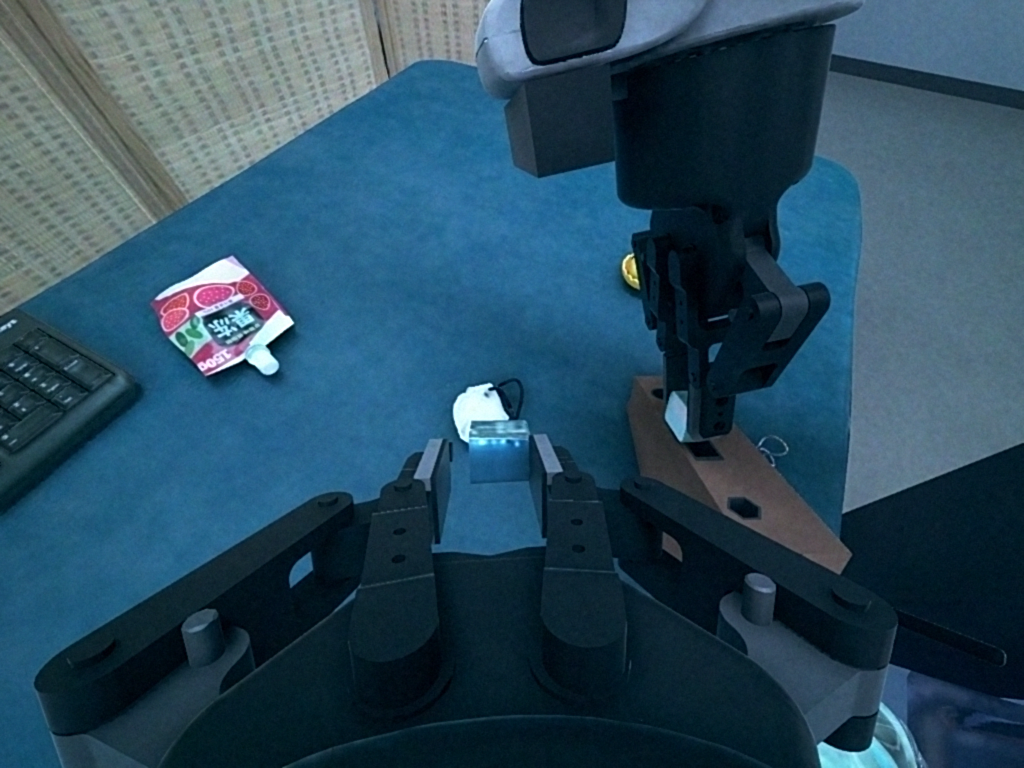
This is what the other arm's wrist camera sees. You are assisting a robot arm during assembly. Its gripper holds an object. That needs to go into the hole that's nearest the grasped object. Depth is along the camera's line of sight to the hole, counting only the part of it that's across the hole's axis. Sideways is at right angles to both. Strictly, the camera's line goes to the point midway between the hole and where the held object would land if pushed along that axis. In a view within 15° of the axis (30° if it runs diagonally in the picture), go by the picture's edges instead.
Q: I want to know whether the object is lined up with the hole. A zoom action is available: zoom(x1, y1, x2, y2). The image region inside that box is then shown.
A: zoom(610, 330, 750, 470)
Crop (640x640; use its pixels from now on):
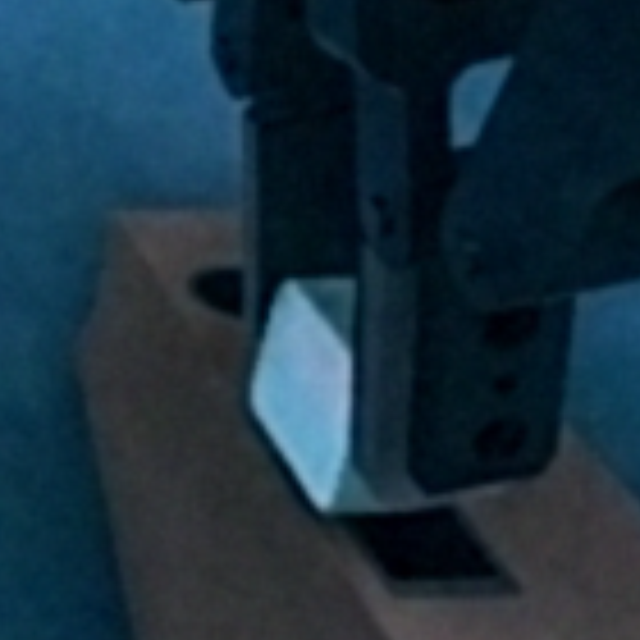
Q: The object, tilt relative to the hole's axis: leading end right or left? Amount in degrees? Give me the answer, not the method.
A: 0°
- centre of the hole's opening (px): (392, 502)
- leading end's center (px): (320, 455)
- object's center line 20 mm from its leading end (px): (353, 330)
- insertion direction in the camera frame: [0.00, 0.87, 0.49]
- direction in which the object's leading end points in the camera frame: [0.00, 0.86, 0.52]
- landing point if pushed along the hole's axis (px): (314, 478)
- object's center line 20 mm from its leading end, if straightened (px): (352, 327)
